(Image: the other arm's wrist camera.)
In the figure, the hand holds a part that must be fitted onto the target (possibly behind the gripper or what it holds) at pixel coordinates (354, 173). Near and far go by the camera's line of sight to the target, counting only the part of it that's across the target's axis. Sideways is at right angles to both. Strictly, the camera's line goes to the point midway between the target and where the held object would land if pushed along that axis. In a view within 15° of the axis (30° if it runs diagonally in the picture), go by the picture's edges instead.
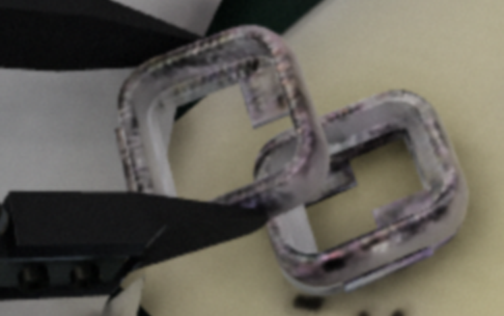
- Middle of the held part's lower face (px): [230, 141]
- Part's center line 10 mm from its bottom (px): [216, 122]
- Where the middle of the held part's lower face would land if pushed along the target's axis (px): [251, 171]
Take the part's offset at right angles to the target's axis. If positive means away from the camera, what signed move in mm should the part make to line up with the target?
-16.5 mm
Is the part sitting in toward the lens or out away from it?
out
